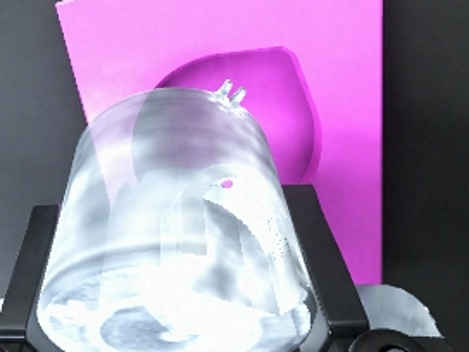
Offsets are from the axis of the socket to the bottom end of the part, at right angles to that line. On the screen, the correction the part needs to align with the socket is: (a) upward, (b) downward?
(a) upward
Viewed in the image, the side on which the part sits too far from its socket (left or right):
Left
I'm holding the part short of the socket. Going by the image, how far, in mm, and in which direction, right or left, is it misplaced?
14.5 mm, left
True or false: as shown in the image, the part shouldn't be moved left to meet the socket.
True
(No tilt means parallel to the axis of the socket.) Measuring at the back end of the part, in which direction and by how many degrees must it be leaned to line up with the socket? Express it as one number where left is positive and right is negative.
+10°
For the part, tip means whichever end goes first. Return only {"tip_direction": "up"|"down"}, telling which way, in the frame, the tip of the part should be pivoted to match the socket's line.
{"tip_direction": "down"}
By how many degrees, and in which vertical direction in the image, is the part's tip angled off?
26° up
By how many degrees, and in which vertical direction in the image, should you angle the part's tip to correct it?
26° down
